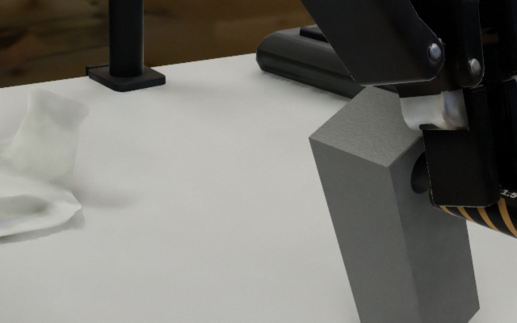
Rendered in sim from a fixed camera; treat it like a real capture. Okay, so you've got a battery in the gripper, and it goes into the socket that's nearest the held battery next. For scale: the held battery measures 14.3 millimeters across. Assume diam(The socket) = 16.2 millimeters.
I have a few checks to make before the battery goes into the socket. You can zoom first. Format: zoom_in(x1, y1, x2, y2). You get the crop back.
zoom_in(367, 110, 517, 260)
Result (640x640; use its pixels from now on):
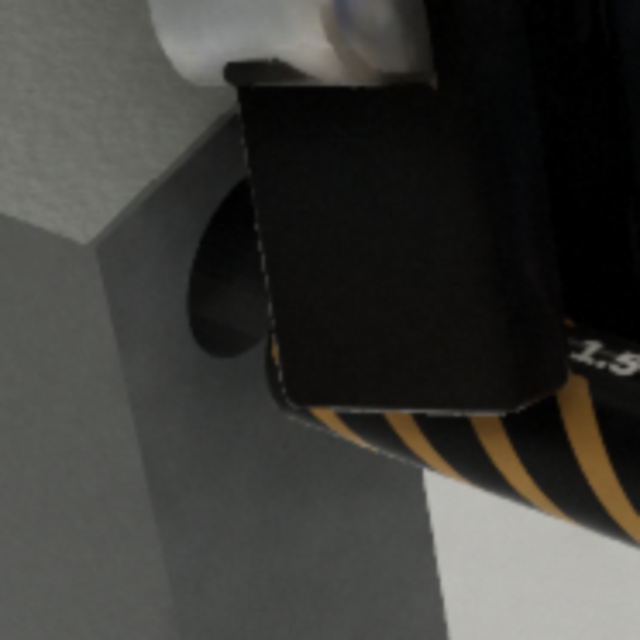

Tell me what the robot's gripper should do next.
Move the battery 3 mm up in the image. Then push it straight in.
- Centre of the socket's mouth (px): [250, 262]
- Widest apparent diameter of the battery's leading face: 182 px
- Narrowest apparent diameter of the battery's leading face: 92 px
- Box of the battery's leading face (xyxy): [260, 242, 368, 416]
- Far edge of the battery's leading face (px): [357, 345]
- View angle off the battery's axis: 60°
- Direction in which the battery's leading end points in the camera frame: [-0.70, -0.28, 0.66]
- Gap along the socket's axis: 8 mm
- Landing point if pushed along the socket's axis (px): [235, 299]
